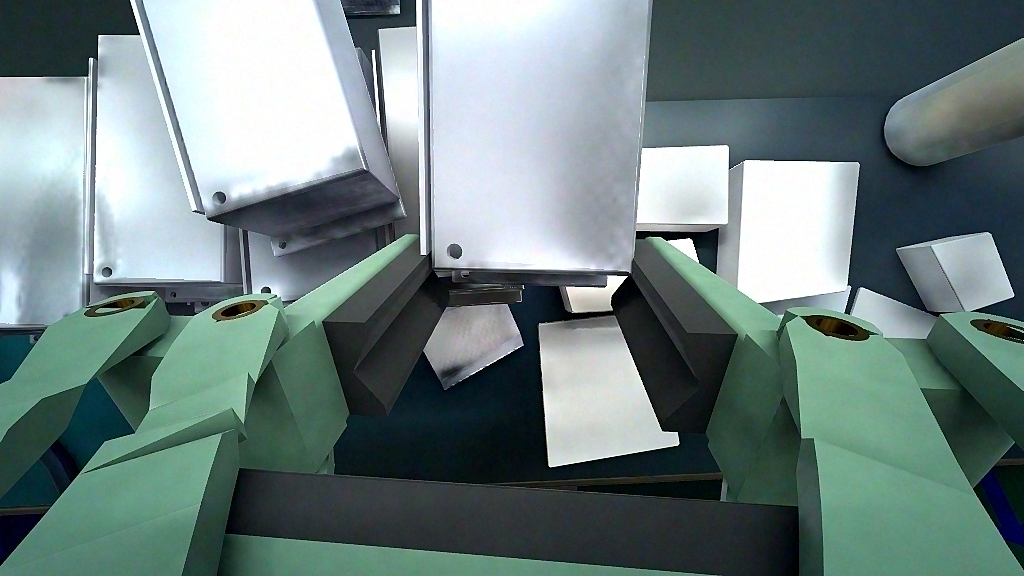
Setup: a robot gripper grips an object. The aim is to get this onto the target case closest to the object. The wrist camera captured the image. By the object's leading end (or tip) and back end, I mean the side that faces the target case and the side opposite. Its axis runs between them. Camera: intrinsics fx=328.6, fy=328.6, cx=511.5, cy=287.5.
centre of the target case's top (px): x=449, y=145
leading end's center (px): x=532, y=116
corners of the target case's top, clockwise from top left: x=375, y=26, x=502, y=17, x=523, y=264, x=395, y=275
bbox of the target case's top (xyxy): [375, 17, 523, 275]
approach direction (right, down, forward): [-0.02, 0.02, 1.00]
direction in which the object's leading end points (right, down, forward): [0.08, -0.14, 0.99]
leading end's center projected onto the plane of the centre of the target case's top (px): x=527, y=150

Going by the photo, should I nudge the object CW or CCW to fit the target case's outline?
Nudge it 6° CCW.

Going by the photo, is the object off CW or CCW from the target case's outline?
It's off 6° CW.

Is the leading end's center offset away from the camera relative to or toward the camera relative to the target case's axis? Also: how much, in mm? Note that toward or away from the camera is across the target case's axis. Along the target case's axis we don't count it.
toward, 5.8 mm

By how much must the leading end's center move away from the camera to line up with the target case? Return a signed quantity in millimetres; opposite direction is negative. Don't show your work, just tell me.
5.8

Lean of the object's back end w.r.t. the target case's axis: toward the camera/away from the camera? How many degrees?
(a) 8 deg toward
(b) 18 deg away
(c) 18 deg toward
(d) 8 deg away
a

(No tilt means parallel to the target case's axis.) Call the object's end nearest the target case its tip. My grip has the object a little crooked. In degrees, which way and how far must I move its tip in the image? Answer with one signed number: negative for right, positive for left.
7°

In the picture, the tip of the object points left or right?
right
